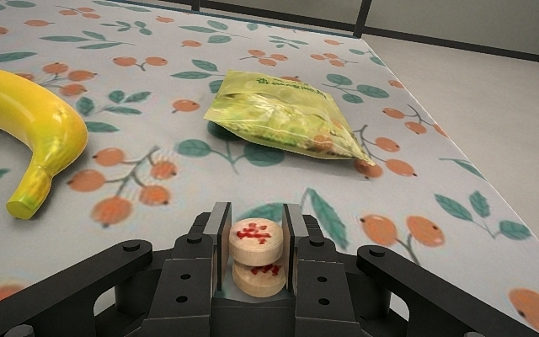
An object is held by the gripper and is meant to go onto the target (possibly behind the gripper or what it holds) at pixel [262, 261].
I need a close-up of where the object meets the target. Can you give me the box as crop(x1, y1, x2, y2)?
crop(200, 200, 310, 310)
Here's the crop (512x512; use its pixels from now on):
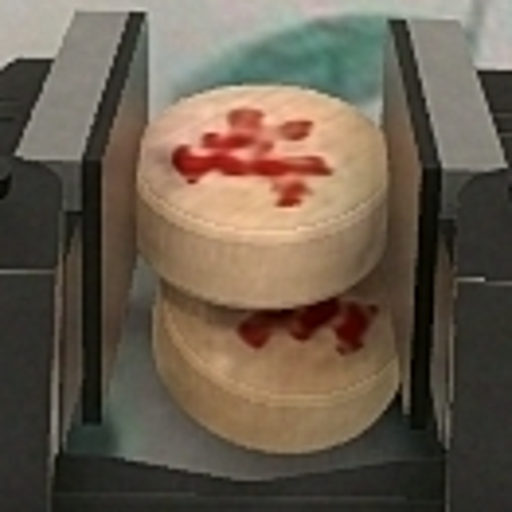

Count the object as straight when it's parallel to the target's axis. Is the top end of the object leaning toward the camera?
No

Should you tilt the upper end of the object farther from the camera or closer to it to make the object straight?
closer

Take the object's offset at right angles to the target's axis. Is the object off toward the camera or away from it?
away

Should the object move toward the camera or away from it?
toward

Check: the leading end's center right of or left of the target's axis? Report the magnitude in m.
0.0037 m left

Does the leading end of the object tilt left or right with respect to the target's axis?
right

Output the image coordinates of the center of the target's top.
(290, 286)

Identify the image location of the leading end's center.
(262, 232)

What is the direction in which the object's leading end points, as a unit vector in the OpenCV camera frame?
[-0.03, 0.91, 0.41]

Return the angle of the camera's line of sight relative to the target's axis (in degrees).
41

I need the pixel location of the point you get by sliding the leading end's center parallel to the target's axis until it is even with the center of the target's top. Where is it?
(258, 252)

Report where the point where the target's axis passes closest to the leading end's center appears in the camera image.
(294, 266)

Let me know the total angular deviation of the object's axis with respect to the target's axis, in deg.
13
